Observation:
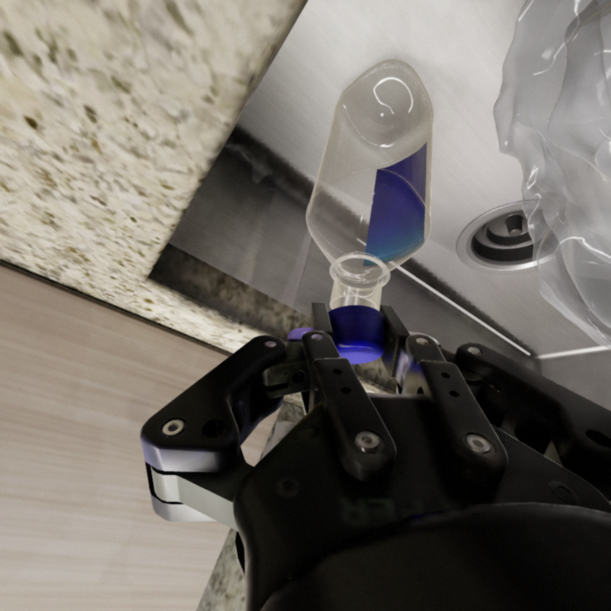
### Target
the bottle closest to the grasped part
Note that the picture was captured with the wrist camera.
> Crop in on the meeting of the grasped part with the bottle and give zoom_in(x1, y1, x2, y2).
zoom_in(310, 260, 420, 370)
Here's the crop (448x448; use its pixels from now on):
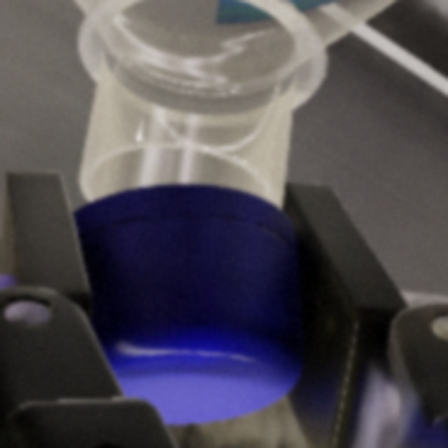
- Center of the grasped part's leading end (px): (171, 240)
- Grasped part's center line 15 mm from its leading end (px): (179, 353)
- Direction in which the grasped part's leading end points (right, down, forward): [0.01, -0.87, 0.49]
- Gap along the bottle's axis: 4.9 mm
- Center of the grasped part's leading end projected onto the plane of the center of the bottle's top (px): (177, 206)
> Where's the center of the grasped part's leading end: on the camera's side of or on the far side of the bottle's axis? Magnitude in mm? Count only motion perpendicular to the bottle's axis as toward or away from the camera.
Far side, 3.4 mm
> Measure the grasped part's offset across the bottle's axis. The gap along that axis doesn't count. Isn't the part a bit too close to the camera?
No
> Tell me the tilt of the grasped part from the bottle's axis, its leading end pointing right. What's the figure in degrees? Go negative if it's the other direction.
-11
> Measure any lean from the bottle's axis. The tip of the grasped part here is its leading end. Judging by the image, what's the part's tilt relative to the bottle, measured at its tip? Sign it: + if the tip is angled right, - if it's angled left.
-11°
